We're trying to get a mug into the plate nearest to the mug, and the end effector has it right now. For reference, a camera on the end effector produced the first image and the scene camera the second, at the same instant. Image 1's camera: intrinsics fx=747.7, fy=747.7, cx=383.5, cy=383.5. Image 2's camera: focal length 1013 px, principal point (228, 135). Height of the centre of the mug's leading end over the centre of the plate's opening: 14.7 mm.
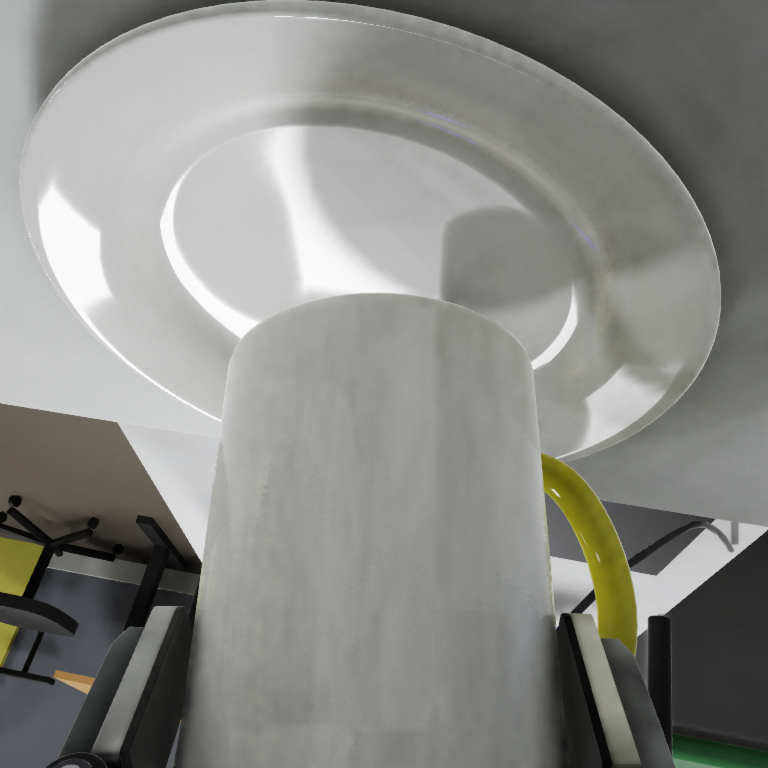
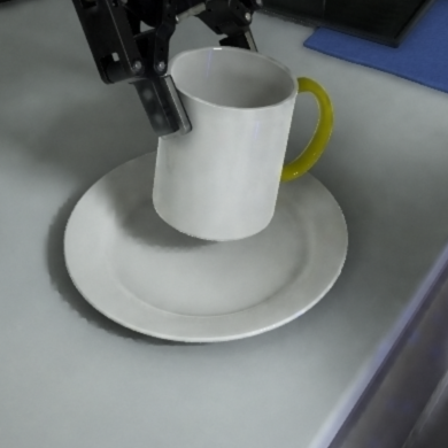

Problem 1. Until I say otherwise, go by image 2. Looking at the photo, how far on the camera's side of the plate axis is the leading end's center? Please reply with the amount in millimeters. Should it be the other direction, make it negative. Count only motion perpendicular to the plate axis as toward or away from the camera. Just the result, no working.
-8.1
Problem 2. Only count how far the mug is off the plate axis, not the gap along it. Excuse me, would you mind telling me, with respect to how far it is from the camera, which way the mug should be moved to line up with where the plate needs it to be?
Nearer the camera
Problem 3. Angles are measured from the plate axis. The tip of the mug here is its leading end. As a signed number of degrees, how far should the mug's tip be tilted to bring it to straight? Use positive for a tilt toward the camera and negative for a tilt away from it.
-6°
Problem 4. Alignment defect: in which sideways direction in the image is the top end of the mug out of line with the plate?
Right
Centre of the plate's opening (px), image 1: (357, 326)
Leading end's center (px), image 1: (380, 373)
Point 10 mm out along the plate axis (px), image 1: (349, 355)
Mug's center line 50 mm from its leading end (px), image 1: (377, 555)
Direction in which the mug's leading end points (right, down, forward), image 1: [0.02, -0.88, 0.48]
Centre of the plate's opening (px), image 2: (205, 230)
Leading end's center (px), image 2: (212, 205)
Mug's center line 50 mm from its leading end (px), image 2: (222, 142)
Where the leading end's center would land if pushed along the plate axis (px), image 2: (213, 222)
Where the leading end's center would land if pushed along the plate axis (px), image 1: (390, 330)
